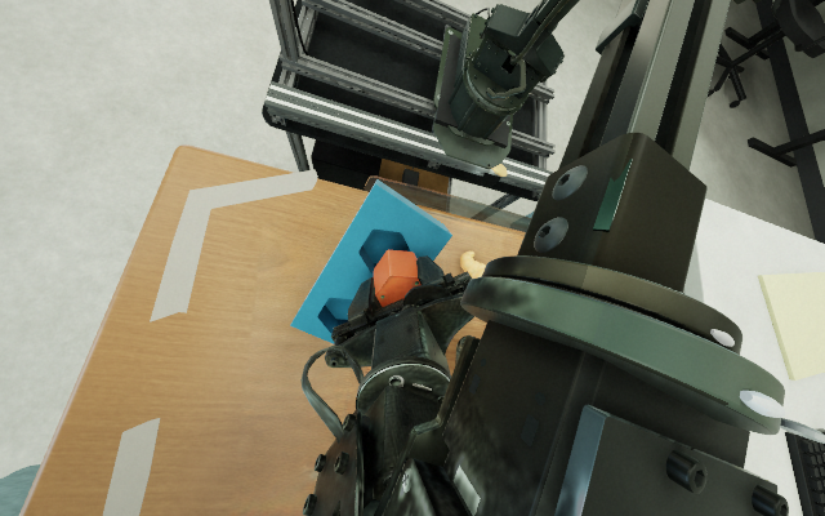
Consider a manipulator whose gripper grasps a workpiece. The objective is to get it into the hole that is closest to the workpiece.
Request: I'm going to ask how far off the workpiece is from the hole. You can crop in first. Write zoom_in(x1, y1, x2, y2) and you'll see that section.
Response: zoom_in(310, 200, 460, 350)
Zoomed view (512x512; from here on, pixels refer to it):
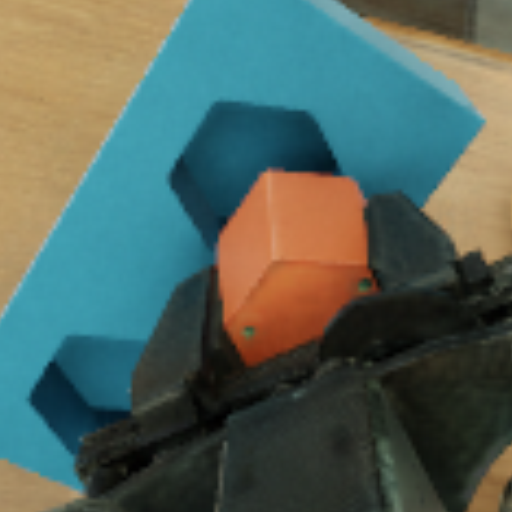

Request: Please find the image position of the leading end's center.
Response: (304,239)

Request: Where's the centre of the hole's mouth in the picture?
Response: (260,182)

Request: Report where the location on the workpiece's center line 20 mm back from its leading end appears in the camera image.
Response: (311,284)

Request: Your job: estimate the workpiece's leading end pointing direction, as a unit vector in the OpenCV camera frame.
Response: [-0.13, -0.49, 0.86]

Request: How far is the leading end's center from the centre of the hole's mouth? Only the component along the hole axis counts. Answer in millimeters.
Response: Unclear at this size: probably 0 to 19 mm. A closer look would help.

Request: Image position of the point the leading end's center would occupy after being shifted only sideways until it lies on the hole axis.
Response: (260,190)

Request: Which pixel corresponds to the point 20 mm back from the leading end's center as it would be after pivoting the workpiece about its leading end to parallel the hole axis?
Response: (307,277)

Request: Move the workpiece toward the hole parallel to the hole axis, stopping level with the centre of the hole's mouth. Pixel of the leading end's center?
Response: (303,231)

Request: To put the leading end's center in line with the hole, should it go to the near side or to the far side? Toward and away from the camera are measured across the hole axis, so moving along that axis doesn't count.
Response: near side

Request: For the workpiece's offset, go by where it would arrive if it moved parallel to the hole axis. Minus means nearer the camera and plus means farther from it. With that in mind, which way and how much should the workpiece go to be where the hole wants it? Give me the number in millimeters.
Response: -14 mm

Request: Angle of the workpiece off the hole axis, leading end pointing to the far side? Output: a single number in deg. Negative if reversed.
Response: -6

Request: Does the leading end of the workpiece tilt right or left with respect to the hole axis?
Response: left

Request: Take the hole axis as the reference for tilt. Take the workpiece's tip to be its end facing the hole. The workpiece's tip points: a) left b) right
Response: a
